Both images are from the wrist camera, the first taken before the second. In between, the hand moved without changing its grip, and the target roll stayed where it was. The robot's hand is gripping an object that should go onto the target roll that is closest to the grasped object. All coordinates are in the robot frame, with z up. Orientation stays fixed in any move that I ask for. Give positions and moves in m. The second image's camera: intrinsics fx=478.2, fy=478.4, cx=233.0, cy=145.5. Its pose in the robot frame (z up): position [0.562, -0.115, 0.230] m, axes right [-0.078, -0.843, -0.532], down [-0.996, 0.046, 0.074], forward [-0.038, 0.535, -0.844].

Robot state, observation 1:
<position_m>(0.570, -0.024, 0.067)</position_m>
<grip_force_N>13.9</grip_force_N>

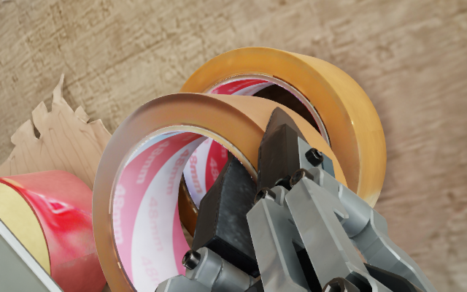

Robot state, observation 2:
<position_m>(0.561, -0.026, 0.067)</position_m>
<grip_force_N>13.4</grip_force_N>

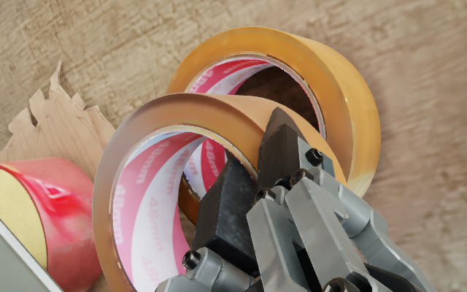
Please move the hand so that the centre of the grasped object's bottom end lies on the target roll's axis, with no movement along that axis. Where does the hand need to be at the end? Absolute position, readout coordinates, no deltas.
(0.592, -0.027, 0.067)
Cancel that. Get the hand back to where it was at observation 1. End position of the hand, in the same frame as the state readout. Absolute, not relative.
(0.570, -0.024, 0.067)
